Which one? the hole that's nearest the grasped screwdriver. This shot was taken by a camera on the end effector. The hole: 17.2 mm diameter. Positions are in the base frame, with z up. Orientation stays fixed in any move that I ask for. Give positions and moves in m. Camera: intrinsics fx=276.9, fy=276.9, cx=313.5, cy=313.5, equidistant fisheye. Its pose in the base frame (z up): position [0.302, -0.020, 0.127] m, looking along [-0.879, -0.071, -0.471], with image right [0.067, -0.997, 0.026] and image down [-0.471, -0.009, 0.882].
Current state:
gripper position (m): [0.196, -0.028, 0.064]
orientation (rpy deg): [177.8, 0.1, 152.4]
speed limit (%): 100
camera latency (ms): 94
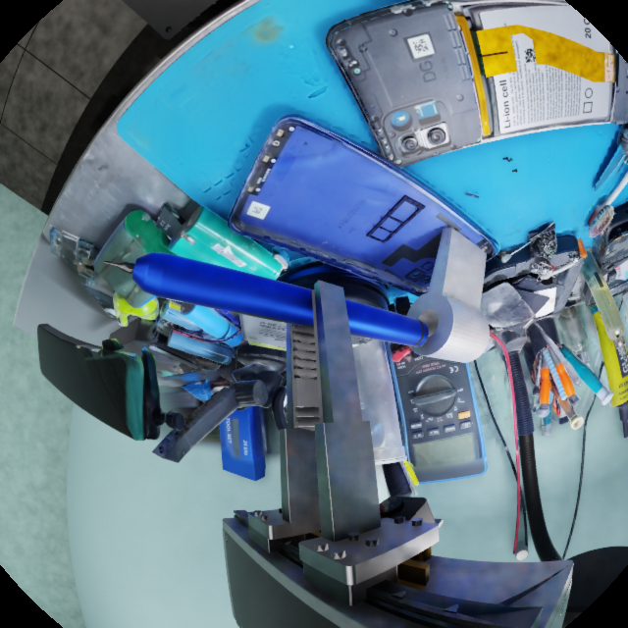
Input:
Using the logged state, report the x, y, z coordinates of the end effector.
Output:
[0.196, -0.028, 0.064]

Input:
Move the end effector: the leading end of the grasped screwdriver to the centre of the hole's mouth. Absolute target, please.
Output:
[0.199, -0.033, 0.059]
